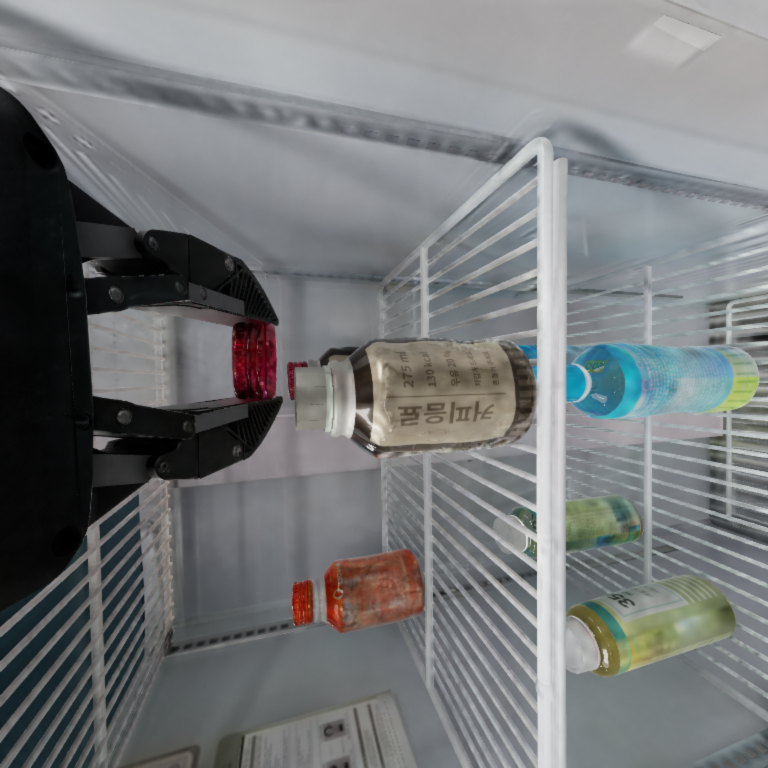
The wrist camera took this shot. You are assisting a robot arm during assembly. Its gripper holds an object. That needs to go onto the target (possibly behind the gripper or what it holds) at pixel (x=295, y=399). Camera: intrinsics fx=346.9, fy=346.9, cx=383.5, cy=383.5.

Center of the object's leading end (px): [275, 361]
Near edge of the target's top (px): [296, 401]
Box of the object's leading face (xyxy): [273, 323, 277, 398]
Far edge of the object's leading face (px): [273, 363]
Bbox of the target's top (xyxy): [294, 367, 296, 430]
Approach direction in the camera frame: [0.96, -0.02, 0.28]
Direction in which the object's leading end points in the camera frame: [0.94, -0.02, 0.35]
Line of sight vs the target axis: 88.2°
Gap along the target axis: 9.5 mm
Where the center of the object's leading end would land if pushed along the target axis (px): [294, 361]
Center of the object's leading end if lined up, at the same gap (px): [276, 400]
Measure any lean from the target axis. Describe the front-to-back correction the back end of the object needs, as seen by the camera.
Leaning away from the camera
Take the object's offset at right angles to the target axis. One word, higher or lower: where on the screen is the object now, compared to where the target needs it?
higher
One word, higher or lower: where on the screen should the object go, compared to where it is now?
lower
